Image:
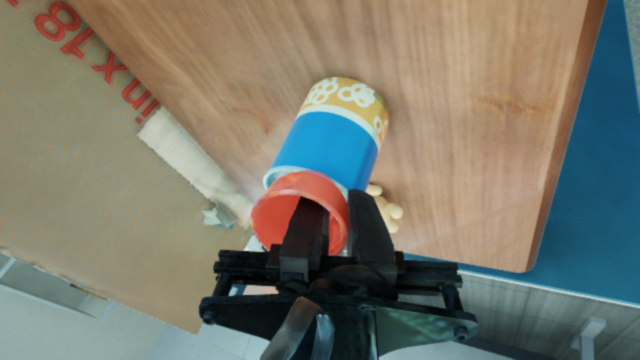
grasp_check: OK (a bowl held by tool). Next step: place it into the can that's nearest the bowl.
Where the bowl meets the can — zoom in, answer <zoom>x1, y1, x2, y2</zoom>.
<zoom>190, 30, 430, 270</zoom>
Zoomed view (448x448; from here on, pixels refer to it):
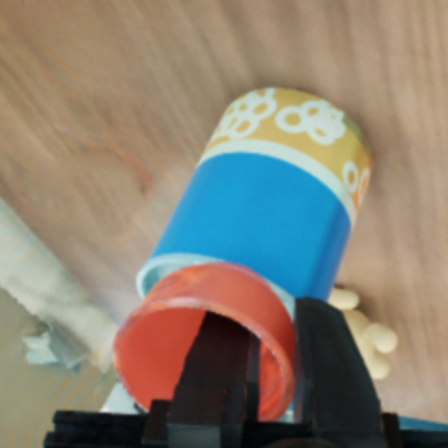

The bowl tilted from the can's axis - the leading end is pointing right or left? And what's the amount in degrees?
0.8° left

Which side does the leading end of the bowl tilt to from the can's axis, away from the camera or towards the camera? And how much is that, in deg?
23.5° away

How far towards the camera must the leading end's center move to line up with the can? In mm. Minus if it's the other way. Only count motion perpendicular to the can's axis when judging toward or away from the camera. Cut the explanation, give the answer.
-29.4

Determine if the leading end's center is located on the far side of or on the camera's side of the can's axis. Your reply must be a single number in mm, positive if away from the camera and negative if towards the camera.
-29.4
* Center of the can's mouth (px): (224, 317)
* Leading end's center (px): (230, 300)
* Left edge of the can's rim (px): (141, 282)
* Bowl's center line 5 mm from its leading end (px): (226, 310)
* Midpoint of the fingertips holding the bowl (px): (278, 328)
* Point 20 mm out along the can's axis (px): (201, 370)
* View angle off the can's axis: 64.9°
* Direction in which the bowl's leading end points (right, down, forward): [0.22, -0.57, 0.79]
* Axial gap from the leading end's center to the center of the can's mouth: 7.9 mm
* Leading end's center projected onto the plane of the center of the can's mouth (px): (239, 278)
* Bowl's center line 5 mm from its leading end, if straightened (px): (224, 314)
